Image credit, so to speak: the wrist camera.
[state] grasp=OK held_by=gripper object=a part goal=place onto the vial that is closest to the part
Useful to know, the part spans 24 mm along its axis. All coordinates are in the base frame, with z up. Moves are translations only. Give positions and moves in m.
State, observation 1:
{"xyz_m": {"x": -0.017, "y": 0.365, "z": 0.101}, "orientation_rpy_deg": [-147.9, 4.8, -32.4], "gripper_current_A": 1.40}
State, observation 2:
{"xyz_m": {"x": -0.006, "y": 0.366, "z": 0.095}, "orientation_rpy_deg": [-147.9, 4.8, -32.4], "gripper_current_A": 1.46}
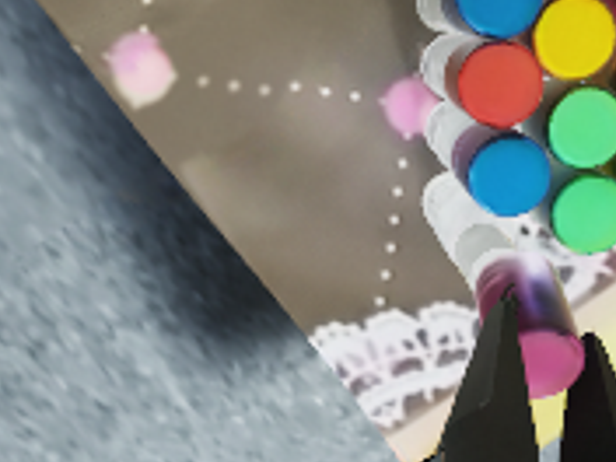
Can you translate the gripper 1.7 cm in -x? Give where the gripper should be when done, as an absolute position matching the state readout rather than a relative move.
{"x": -0.023, "y": 0.366, "z": 0.095}
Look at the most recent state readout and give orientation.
[-147.9, 4.8, -32.4]
